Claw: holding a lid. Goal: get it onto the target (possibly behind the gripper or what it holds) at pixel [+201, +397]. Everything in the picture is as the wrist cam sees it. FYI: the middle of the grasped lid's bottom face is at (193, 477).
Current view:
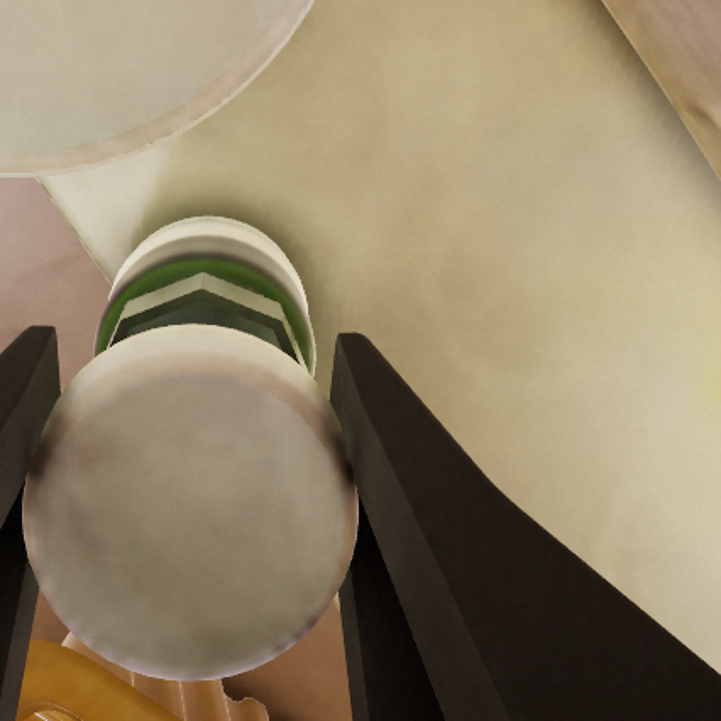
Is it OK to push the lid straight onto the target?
No. Swing the lid's tail end 4 deg further from the camera, pivoting on its leading end. Then guide it straight on.
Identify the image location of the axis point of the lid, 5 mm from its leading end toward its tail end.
(191, 502)
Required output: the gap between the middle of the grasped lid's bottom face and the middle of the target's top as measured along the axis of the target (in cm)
1.75 cm
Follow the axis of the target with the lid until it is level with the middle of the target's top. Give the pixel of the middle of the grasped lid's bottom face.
(199, 399)
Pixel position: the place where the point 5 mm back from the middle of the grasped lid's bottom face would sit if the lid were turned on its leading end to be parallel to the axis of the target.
(190, 505)
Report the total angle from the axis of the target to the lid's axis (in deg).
4 deg
